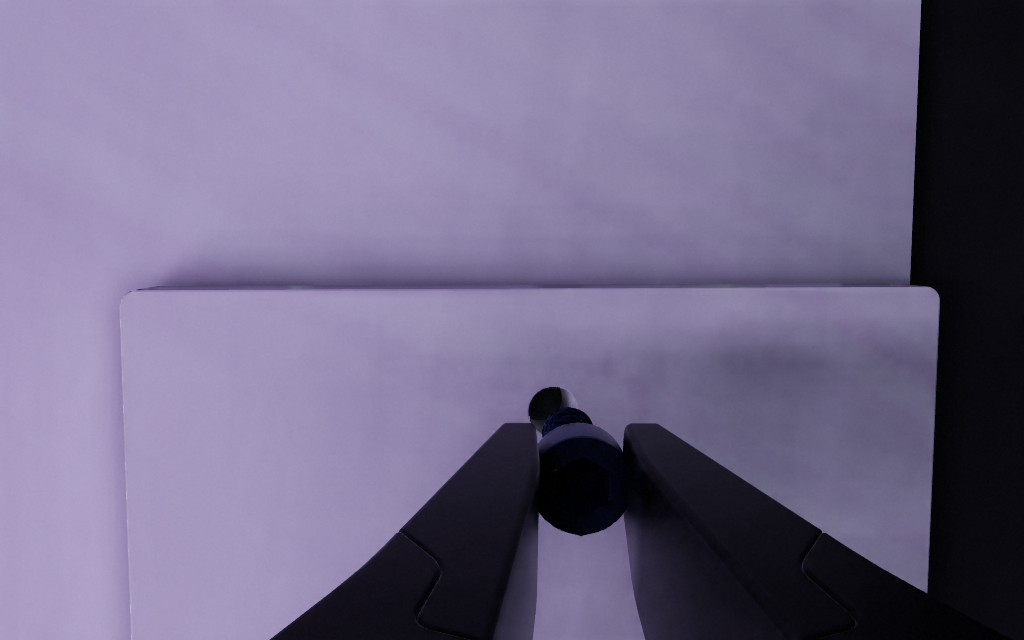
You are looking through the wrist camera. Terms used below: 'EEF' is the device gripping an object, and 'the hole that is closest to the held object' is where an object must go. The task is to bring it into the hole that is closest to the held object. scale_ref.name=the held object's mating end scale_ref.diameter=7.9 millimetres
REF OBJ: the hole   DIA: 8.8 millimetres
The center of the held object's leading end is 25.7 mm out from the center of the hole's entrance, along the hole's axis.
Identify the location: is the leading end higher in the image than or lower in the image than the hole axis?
higher
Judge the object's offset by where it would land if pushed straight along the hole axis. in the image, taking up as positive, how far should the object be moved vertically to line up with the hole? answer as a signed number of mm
-2 mm
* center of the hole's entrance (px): [552, 411]
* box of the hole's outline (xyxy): [529, 387, 576, 434]
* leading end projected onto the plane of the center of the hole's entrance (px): [539, 402]
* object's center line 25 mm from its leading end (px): [580, 479]
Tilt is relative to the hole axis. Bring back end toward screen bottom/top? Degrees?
Toward screen top, 2°
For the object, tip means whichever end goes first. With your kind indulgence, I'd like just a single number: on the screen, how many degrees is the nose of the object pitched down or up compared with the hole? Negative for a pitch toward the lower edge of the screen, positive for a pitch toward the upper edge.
+2°
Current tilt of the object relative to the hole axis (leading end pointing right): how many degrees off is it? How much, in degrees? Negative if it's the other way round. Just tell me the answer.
8
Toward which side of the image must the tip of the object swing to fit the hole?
Left
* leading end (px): [568, 432]
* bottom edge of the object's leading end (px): [567, 457]
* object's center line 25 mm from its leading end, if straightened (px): [609, 474]
